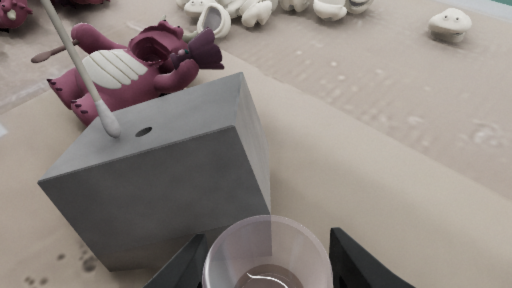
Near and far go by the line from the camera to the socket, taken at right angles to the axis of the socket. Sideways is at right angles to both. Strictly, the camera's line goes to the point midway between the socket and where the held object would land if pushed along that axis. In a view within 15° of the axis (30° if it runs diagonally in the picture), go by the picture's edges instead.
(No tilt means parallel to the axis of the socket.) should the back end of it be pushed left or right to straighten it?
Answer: left
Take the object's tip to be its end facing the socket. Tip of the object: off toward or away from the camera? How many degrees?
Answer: Toward, 6°
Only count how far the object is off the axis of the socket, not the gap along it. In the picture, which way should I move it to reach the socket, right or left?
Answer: right
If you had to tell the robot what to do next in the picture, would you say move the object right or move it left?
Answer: I'd say move it right.
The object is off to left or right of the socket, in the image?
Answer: Left
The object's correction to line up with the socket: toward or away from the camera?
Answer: Toward
